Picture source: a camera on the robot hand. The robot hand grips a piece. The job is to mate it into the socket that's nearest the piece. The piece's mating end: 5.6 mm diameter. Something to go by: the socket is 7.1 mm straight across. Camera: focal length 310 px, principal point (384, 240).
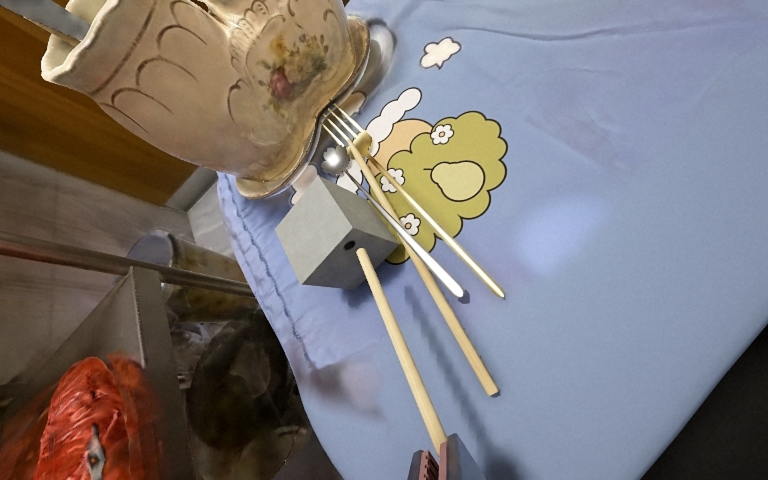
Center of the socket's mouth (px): (349, 245)
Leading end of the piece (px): (360, 250)
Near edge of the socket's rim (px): (347, 242)
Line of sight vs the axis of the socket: 57 deg
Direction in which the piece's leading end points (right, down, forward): [-0.37, -0.76, 0.53]
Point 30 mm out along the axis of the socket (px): (373, 284)

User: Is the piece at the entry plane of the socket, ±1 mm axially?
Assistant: No
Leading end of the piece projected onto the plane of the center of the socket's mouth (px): (352, 238)
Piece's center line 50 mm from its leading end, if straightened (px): (407, 323)

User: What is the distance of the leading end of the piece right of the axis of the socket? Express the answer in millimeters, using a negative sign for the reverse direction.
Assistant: 3.9

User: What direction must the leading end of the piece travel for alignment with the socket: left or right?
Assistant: Left

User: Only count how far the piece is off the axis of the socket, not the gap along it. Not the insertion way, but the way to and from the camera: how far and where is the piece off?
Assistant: 4.7 mm too close to the camera

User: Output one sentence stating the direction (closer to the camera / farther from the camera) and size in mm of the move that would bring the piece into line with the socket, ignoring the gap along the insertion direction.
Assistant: Move it 4.7 mm farther from the camera.

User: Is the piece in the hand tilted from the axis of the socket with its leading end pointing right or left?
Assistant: Right

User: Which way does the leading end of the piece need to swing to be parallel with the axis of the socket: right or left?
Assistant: Left
